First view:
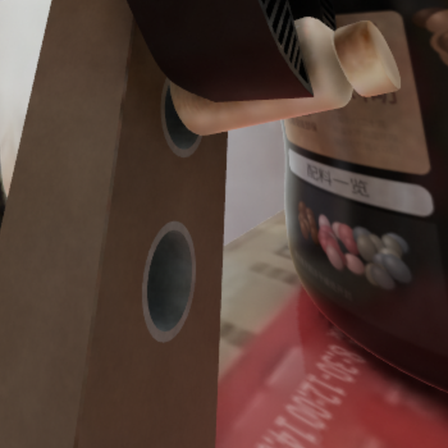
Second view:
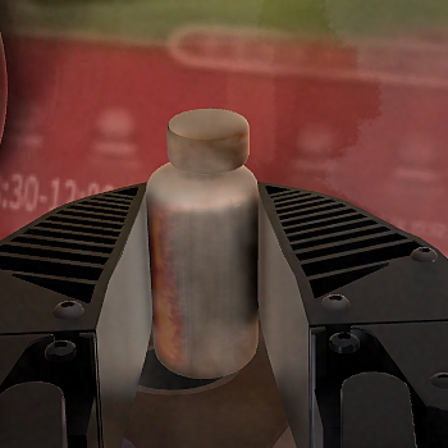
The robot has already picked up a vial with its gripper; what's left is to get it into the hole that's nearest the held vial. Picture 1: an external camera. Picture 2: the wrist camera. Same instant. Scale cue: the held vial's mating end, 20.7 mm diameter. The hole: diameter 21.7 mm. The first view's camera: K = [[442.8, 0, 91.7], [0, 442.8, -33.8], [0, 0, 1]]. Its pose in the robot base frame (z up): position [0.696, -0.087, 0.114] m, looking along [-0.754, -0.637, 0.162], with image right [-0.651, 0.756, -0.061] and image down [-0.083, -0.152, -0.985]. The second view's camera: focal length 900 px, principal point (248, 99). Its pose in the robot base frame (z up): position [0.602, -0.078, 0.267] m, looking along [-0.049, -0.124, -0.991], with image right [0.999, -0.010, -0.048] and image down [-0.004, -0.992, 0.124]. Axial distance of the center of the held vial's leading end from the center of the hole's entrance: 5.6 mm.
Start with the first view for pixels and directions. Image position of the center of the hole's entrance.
(184, 109)

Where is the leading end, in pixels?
(189, 96)

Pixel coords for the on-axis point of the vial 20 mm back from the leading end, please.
(257, 79)

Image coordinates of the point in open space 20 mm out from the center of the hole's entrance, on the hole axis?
(252, 113)

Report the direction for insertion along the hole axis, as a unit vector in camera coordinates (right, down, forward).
[-0.76, 0.15, 0.64]

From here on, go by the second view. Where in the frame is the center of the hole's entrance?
(177, 366)

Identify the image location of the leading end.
(206, 349)

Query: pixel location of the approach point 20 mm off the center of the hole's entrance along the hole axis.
(175, 271)

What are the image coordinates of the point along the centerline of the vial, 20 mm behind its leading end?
(204, 262)

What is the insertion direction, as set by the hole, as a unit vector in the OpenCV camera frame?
[0.01, 0.99, 0.12]

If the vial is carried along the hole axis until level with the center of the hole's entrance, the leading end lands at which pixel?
(206, 376)

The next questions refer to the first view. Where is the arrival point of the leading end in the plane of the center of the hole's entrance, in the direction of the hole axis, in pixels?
(172, 96)

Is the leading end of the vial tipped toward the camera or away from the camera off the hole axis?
Away

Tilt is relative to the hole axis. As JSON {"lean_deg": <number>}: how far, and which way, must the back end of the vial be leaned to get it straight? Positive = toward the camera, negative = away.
{"lean_deg": -4}

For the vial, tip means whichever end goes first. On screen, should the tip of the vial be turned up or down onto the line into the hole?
up

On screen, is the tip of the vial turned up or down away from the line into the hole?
down

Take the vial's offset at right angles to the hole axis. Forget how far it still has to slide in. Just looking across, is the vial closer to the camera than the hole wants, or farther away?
closer

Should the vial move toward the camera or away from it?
away
